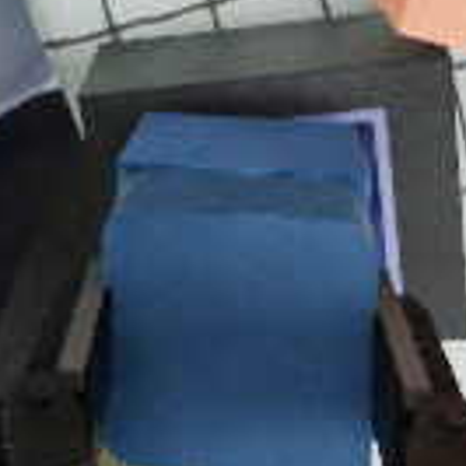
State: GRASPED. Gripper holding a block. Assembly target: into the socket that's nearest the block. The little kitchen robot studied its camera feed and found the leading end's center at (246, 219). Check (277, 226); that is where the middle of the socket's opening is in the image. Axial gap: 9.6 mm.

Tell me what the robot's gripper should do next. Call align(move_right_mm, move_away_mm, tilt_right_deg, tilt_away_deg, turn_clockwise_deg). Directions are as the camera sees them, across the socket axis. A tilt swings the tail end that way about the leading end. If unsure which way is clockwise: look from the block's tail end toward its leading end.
align(9.3, 9.7, 4, 10, -8)
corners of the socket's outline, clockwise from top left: (160, 142), (373, 120), (391, 306), (189, 323)
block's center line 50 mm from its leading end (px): (236, 324)
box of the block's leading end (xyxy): [143, 111, 355, 331]
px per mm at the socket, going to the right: 3.2
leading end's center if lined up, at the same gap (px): (280, 246)
